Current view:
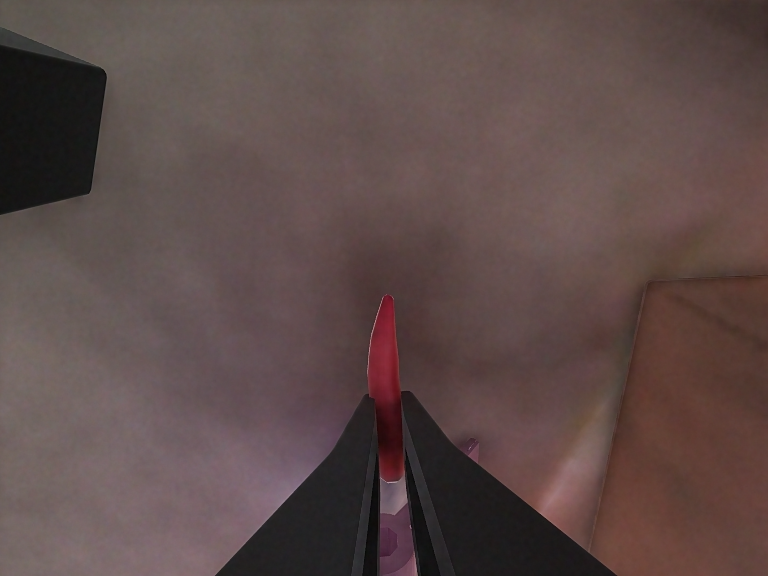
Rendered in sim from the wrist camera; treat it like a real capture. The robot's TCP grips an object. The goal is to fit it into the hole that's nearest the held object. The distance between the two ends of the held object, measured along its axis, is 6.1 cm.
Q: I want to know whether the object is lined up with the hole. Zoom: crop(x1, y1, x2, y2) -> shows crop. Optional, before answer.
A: crop(280, 306, 550, 576)
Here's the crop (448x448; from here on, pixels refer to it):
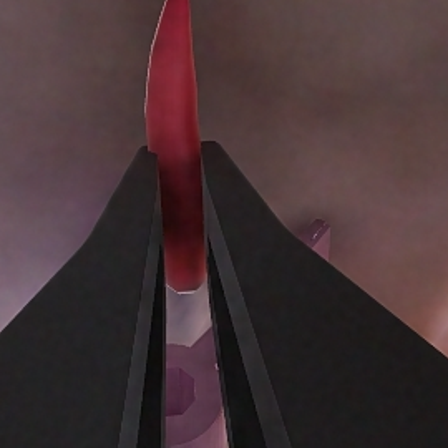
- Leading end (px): (186, 285)
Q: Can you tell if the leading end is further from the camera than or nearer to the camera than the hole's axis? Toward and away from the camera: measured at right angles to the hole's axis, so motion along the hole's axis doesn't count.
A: Nearer
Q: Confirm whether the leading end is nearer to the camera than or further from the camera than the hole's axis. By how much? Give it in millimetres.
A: 3 mm nearer
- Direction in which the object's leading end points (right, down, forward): [0.05, 0.91, 0.40]
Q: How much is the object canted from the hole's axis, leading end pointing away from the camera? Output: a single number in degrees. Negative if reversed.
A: +2
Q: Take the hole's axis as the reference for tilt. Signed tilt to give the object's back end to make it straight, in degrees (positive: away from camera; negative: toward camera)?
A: +2°
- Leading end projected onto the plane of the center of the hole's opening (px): (191, 404)
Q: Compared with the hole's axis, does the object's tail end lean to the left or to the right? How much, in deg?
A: 1° left
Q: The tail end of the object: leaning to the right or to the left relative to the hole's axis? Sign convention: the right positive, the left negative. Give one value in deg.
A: -1
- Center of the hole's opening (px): (170, 391)
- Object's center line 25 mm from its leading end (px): (179, 176)
